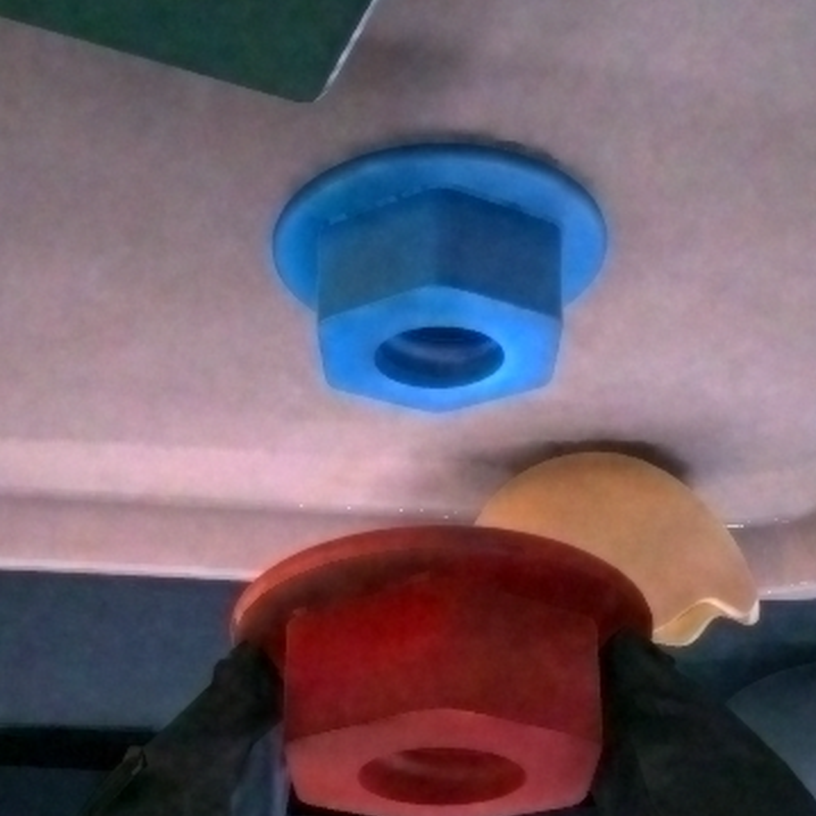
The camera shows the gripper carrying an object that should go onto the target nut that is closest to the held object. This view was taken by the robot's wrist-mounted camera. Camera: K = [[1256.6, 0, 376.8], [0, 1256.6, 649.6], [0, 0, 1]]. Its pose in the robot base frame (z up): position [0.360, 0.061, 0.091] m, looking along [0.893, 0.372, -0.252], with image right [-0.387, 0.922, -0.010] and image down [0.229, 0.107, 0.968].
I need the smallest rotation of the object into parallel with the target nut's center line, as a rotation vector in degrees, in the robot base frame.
[-5, 10, 0]

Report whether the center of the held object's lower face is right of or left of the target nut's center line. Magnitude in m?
0.0001 m right

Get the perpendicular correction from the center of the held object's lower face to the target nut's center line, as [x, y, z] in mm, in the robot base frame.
[13.7, 6.5, 0.0]

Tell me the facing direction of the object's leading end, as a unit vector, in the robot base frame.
[0.18, 0.08, -0.98]

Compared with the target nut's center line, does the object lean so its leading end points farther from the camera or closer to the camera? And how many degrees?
11° farther

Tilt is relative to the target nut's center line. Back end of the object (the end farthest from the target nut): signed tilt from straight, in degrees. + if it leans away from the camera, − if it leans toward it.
-11°

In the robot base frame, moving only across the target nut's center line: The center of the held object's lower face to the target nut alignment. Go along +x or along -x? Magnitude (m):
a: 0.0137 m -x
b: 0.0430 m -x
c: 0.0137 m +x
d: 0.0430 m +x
c

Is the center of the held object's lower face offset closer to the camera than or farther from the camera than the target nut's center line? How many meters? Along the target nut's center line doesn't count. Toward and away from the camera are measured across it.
0.0152 m closer

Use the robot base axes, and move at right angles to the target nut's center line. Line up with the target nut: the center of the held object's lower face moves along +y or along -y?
+y
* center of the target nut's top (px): [438, 359]
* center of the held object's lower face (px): [440, 628]
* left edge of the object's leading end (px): [233, 629]
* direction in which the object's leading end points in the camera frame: [0.02, -0.90, 0.44]
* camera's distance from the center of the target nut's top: 13.0 cm
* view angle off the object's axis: 63°
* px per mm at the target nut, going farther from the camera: 4.7
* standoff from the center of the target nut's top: 0.0324 m
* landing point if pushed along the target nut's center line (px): [439, 278]
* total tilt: 11°
